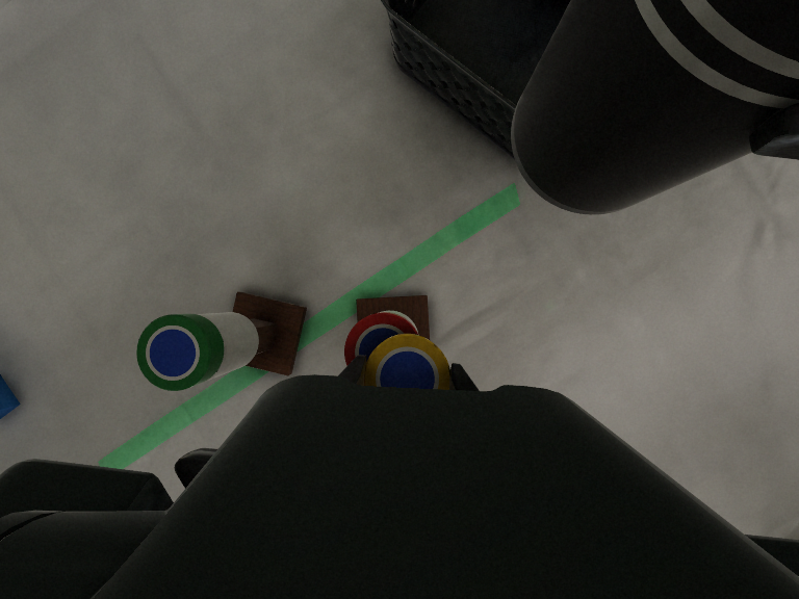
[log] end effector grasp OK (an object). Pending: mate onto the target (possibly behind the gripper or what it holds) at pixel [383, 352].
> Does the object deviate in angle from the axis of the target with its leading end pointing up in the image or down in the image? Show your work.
Leading end at (407, 374)
10 mm back along its center line: (407, 377)
If it were straight, that would be at (406, 379)
The difference has a component of 1.5 px up in the image
At about 2.14 px/mm, that's 1.5 / 2.14 = 0.7 mm
Its back end leans asin(0.7 / 10) = 4° that way, so its leading end points down in the image
Answer: Down

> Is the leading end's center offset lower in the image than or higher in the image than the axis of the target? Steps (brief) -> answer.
Leading end at (407, 374), target at (383, 352)
Gap along the axis ≈ 3.7 mm
Pushed straight on, it lands at (407, 372)
Its miss has a component of 19.9 px down in the image
Scale that way ≈ 1.96 px/mm
Offset = 19.9 / 1.96 = 10.2 mm
Answer: Lower
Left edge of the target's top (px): (343, 352)
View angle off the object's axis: 9°
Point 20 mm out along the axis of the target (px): (379, 359)
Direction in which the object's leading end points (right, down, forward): [0.02, 0.07, 1.00]
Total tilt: 4°
